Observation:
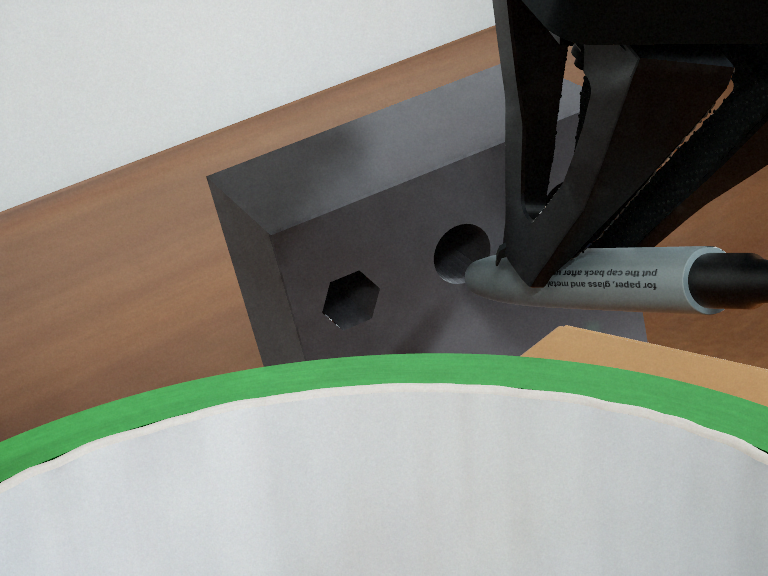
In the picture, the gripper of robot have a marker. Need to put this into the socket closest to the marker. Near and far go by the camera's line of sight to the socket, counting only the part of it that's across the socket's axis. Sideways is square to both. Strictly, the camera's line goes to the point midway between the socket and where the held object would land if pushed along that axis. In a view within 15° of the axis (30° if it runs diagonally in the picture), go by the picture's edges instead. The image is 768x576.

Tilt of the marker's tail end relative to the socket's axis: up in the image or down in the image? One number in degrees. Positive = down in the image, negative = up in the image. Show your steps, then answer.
Leading end at (476, 277)
50 mm back along its center line: (596, 278)
If it were straight, that would be at (588, 360)
The difference has a component of 70.6 px up in the image
At about 4.91 px/mm, that's 70.6 / 4.91 = 14.4 mm
Its tail end leans asin(14.4 / 50) = 17° that way, so its leading end points down in the image
So: -17

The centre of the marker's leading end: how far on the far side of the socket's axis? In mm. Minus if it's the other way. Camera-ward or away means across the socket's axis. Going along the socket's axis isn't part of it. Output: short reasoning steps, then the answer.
Leading end at (476, 277), socket at (462, 254)
Gap along the axis ≈ 4.0 mm
Pushed straight in, it lands at (468, 271)
Its miss has a component of 15.4 px away from the camera
Scale that way ≈ 3.54 px/mm
Offset = 15.4 / 3.54 = 4.4 mm
So: 4.4

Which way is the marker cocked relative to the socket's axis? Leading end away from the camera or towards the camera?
away
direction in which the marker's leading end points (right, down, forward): [-0.43, -0.01, 0.90]
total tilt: 20 deg
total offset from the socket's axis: 5.0 mm
